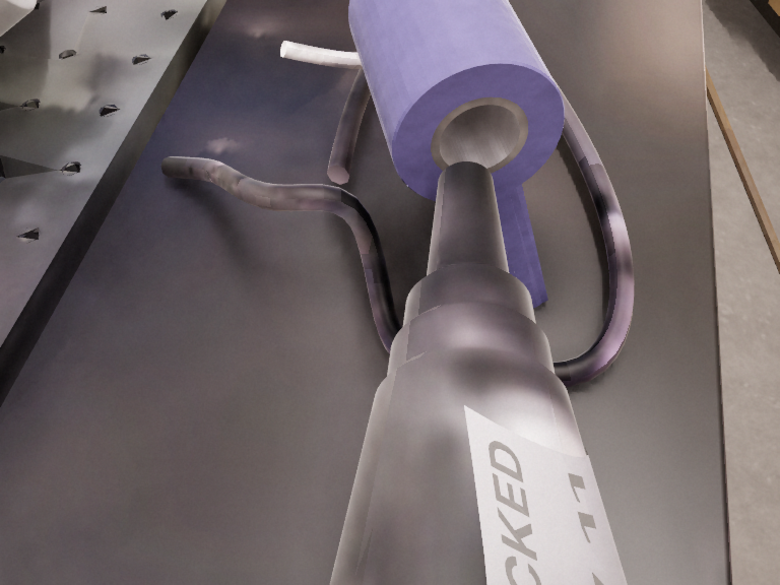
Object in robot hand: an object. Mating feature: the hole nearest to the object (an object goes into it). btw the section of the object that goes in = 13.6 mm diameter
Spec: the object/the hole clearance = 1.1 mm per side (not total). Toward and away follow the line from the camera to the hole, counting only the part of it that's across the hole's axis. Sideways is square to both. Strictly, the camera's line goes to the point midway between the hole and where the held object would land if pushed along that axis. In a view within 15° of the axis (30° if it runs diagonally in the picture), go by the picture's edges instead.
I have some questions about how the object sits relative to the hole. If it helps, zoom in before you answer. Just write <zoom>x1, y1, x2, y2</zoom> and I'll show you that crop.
<zoom>370, 0, 700, 330</zoom>
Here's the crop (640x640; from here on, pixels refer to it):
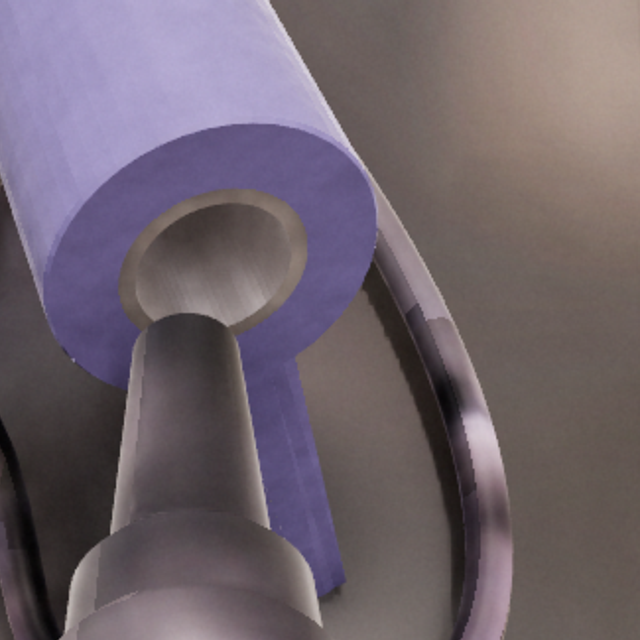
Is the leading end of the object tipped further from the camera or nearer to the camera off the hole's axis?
further
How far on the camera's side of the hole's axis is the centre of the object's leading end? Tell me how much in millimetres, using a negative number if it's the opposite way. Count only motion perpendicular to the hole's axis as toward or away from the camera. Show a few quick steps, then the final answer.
Leading end at x=185, y=353, hole at x=213, y=270
Gap along the axis ≈ 8.7 mm
Pushed straight in, it lands at x=162, y=294
Its miss has a component of 0.8 px further from the camera
Scale that way ≈ 7.54 px/mm
Offset = 0.8 / 7.54 = 0.1 mm
Final answer: -0.1
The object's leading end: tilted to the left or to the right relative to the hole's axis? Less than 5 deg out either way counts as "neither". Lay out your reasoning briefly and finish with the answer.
Leading end at x=185, y=353
20 mm back along its center line: x=189, y=510
If it were straight, that would be at x=247, y=507
The difference has a component of 54.3 px to the left
At about 11.68 px/mm, that's 54.3 / 11.68 = 4.6 mm
Its rear end leans asin(4.6 / 20) = 13° that way, so its leading end points to the right
Final answer: right
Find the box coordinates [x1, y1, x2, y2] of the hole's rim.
[135, 203, 291, 332]
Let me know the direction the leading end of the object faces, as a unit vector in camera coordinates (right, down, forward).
[0.04, -0.77, 0.64]
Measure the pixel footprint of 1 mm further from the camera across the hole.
7.6
